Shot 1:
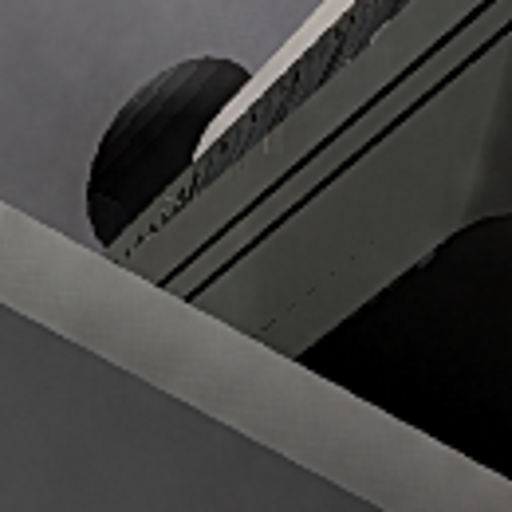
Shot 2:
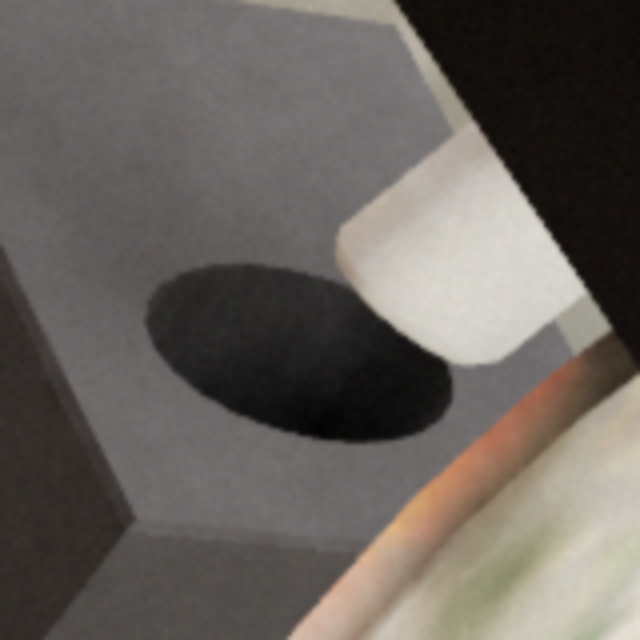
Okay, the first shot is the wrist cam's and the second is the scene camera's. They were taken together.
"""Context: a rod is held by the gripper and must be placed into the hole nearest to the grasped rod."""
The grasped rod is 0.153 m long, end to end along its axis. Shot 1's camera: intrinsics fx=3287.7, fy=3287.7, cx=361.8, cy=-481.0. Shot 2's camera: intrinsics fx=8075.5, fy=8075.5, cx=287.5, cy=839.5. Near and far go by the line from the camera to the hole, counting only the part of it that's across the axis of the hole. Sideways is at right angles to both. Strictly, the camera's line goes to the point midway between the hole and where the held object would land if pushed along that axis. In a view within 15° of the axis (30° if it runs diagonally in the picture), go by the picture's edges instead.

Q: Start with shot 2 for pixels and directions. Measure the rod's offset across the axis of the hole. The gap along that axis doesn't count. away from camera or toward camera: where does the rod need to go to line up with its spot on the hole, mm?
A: away from camera, 2 mm
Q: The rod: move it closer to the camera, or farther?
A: Farther
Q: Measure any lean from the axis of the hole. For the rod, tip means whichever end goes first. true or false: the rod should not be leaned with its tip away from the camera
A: false
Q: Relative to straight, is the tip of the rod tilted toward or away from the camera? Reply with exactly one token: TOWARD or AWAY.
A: TOWARD
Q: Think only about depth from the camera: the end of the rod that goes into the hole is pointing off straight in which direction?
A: Toward the camera
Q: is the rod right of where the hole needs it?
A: yes
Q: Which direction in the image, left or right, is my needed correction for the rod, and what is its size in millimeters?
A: Left, 2 mm
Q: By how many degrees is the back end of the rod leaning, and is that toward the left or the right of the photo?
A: 13°, toward the right.
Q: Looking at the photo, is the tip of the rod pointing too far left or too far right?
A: It's pointing too far left.
